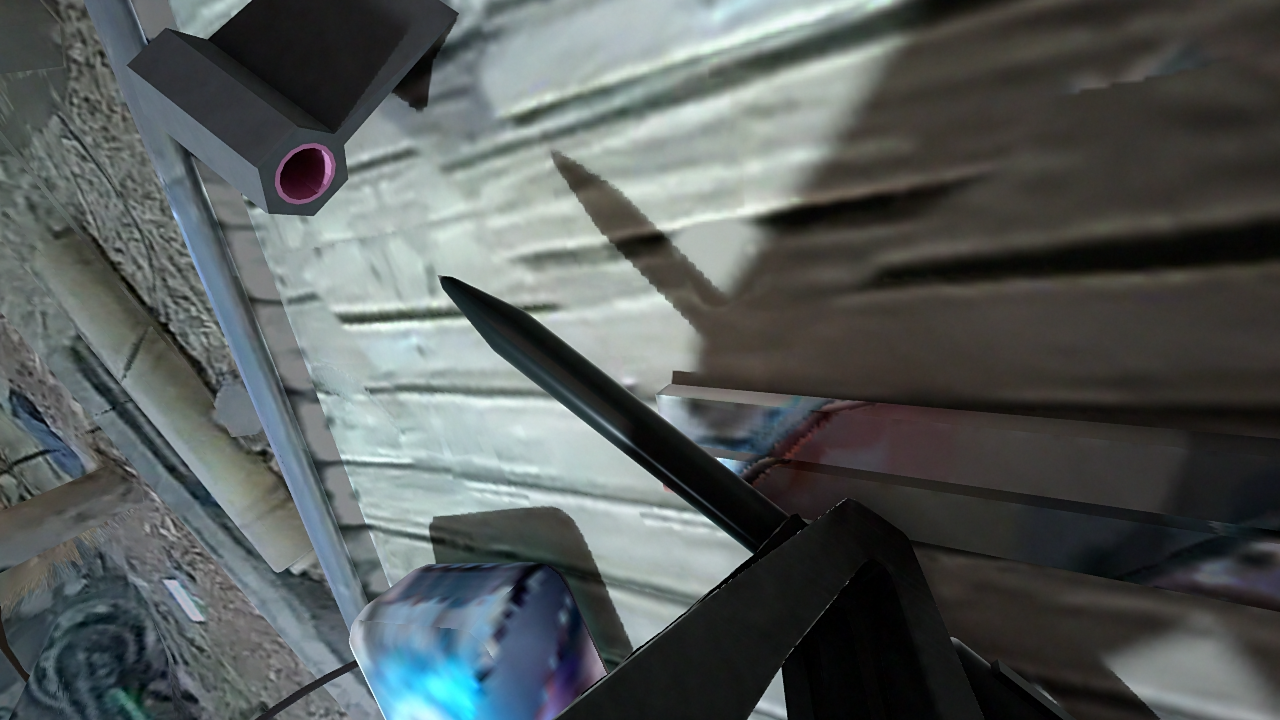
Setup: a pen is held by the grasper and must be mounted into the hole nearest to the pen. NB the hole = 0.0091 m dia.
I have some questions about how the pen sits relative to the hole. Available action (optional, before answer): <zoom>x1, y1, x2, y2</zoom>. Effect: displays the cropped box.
<zoom>260, 70, 690, 500</zoom>
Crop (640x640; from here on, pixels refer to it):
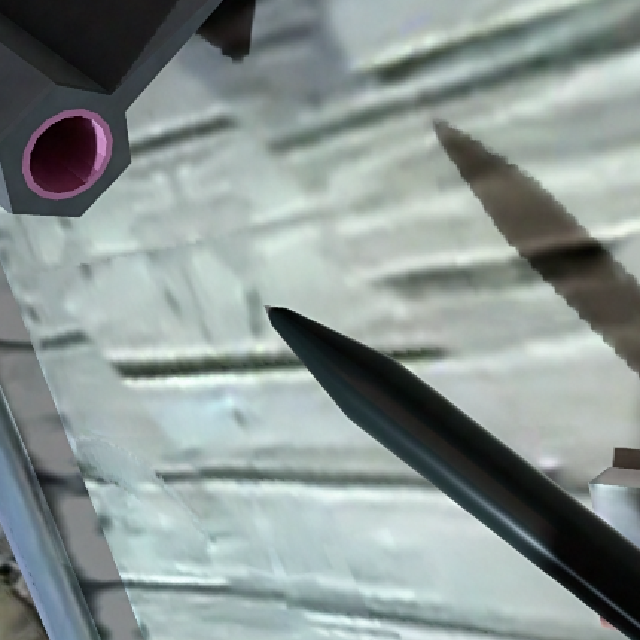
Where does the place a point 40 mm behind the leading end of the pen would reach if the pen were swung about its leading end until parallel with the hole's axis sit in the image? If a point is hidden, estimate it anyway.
(574, 544)
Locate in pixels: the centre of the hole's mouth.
(68, 155)
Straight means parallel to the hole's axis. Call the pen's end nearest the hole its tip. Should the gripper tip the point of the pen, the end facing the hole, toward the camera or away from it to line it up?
Away from it
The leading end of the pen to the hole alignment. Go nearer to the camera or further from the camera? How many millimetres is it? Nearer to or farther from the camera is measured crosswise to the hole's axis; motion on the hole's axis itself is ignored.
Nearer, 0.4 mm
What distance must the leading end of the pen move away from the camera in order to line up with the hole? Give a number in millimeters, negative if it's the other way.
-0.4
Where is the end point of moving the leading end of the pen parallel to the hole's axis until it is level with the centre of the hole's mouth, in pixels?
(71, 156)
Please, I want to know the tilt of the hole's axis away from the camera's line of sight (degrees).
46°
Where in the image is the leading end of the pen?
(264, 305)
